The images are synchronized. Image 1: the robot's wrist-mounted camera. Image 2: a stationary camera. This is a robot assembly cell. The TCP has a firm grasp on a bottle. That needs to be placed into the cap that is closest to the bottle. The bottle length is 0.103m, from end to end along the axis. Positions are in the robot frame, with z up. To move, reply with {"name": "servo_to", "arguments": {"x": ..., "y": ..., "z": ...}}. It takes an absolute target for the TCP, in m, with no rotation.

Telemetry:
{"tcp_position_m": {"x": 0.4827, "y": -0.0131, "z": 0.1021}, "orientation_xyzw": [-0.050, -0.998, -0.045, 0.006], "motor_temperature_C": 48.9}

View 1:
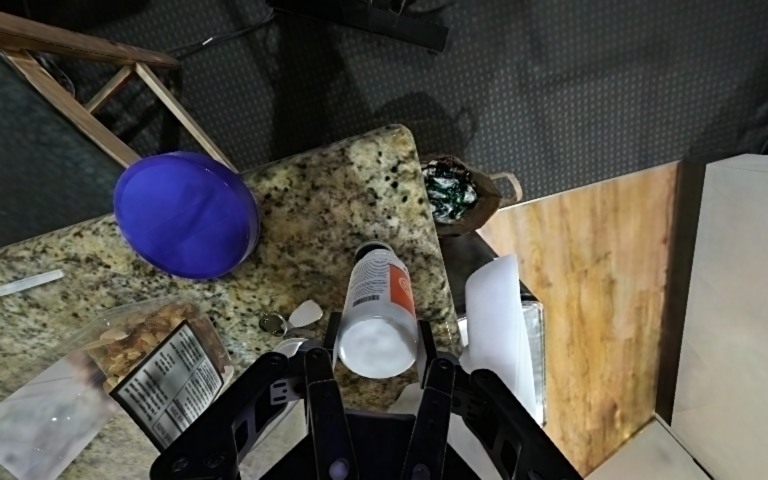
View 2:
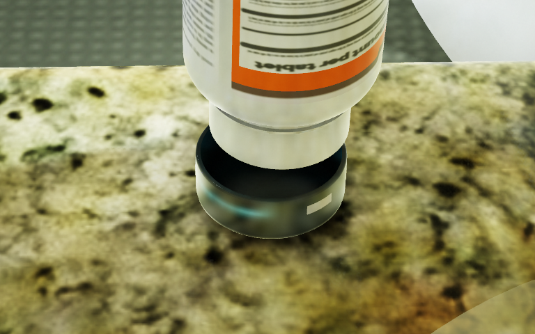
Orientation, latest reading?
[-0.050, -0.998, -0.045, 0.006]

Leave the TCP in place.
{"name": "servo_to", "arguments": {"x": 0.4827, "y": -0.0131, "z": 0.1021}}
